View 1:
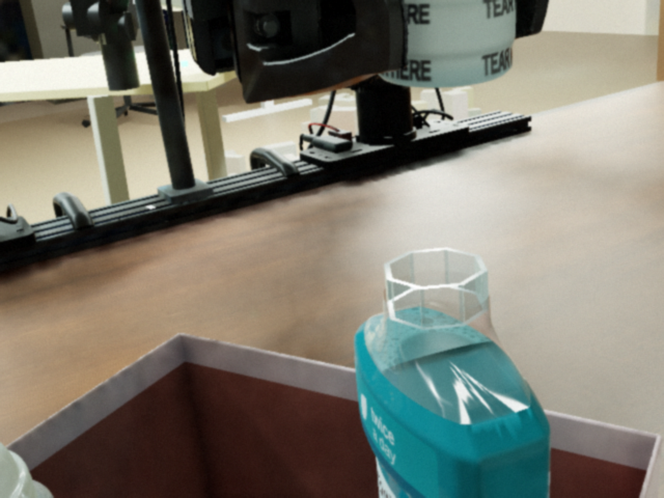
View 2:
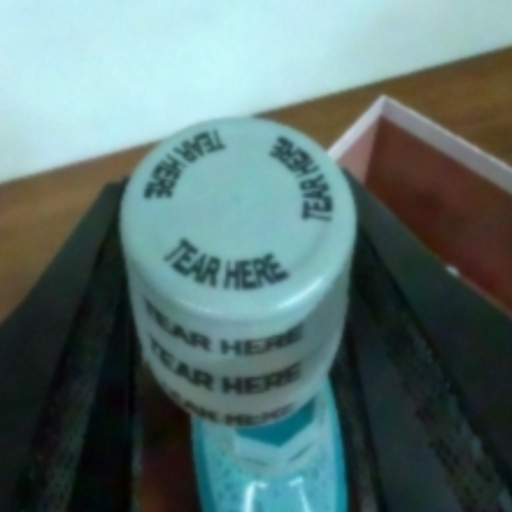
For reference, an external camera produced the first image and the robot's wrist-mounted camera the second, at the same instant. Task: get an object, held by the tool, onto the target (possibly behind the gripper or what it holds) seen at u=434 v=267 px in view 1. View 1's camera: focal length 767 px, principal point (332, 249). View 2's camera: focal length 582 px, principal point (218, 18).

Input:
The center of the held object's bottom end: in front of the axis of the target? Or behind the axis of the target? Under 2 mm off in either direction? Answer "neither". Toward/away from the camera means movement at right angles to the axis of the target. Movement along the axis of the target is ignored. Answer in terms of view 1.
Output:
behind
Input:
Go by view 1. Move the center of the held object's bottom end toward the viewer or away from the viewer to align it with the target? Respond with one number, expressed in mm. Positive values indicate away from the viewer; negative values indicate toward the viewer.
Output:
-5.7
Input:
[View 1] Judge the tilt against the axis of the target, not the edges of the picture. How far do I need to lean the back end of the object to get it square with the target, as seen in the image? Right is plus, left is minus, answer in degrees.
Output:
-2°
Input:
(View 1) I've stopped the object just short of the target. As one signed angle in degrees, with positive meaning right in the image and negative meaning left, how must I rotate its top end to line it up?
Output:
-2°
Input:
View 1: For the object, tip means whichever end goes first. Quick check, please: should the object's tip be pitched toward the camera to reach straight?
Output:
Yes
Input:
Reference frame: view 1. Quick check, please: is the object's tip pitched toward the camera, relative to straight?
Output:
No
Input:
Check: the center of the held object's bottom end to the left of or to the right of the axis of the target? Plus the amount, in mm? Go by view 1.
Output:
right, 4.4 mm
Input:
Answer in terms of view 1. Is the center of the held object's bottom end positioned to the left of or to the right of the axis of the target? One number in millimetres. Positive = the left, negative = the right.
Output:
-4.4
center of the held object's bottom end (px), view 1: (443, 71)
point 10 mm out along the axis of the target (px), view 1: (432, 229)
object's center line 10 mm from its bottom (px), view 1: (442, 27)
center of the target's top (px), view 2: (268, 384)
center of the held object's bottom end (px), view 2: (239, 318)
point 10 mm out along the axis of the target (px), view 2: (269, 369)
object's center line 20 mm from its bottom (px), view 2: (238, 251)
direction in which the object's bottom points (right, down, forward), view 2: [0.03, 0.80, 0.60]
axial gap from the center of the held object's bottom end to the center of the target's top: 47.5 mm
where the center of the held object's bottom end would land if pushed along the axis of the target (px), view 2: (241, 403)
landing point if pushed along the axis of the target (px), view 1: (451, 257)
